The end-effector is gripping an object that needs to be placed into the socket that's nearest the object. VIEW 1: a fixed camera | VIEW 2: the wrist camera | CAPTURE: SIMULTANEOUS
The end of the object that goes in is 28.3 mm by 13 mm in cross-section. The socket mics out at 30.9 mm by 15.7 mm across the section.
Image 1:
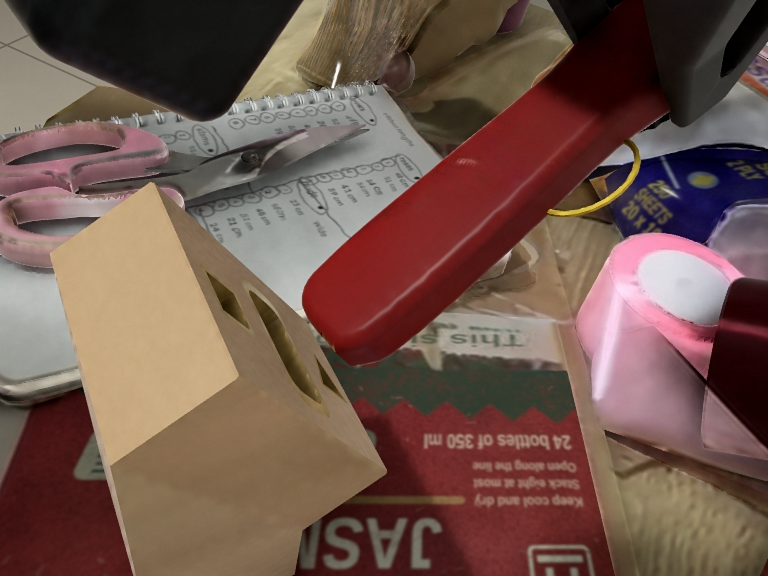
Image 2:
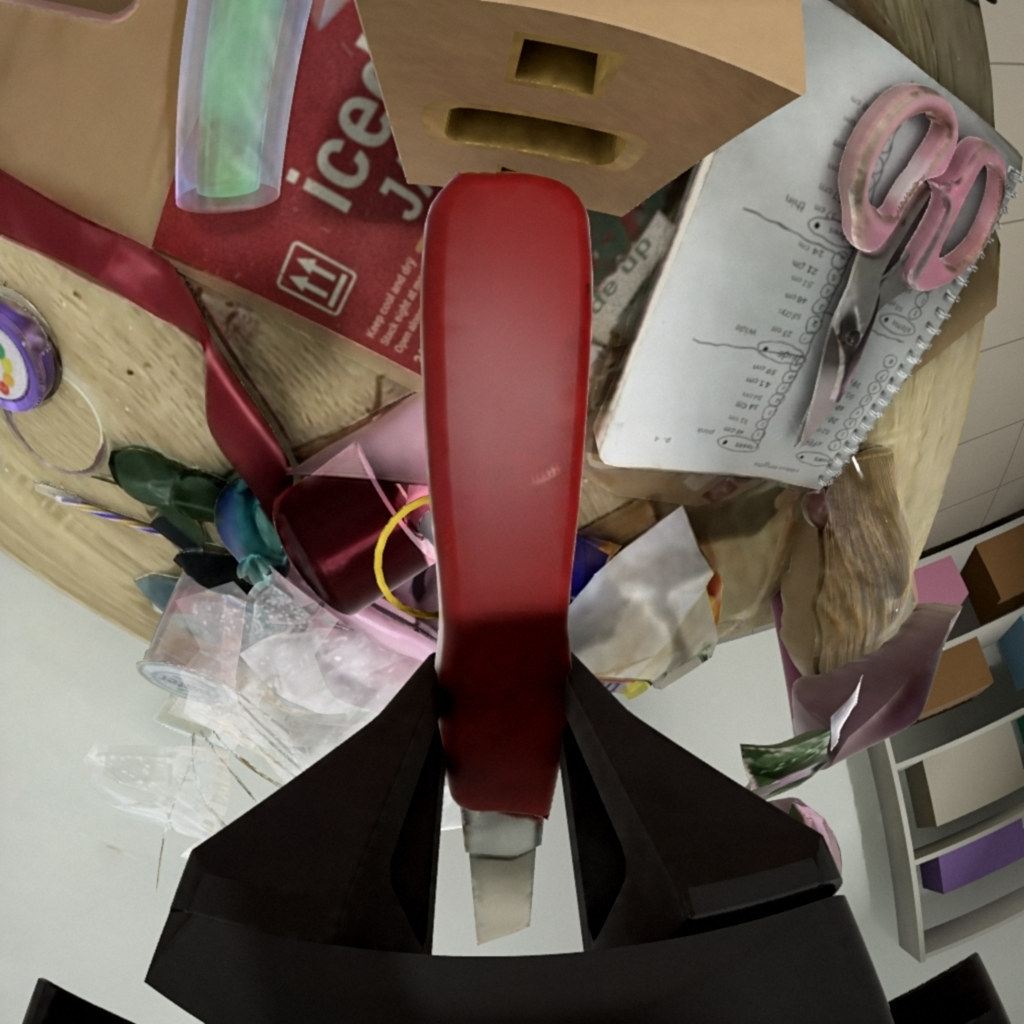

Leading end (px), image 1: (323, 337)
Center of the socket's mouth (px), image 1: (284, 345)
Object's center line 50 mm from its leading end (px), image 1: (485, 194)
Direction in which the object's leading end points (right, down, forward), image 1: [-0.75, 0.66, -0.01]
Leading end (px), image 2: (506, 178)
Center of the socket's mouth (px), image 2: (533, 136)
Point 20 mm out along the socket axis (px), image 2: (518, 239)
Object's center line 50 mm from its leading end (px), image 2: (503, 461)
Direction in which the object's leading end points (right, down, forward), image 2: [0.01, -0.96, -0.28]
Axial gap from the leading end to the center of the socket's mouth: 9 mm
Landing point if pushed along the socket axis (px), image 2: (513, 135)
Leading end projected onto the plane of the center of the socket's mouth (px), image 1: (292, 358)
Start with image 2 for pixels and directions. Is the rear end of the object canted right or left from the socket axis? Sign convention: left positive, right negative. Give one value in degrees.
-7
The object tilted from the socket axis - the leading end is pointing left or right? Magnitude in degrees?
Left, 7 deg
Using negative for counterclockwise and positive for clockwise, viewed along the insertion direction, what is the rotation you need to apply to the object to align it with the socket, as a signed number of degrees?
-7°
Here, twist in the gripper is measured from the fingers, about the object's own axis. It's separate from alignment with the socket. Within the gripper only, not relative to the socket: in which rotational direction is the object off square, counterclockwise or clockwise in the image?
Clockwise
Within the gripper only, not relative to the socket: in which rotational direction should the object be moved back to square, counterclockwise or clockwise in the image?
Counterclockwise
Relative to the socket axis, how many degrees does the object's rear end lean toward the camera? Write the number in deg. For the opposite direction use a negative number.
1
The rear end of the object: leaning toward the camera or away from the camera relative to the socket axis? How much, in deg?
Toward, 1 deg
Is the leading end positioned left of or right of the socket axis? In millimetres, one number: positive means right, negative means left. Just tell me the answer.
-3
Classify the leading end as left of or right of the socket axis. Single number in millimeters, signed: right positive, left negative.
-3
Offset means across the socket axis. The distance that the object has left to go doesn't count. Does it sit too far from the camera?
Yes.
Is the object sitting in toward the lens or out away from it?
out
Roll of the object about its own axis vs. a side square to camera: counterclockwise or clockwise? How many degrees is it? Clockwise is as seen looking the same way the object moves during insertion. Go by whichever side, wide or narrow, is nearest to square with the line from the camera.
Clockwise, 12 deg
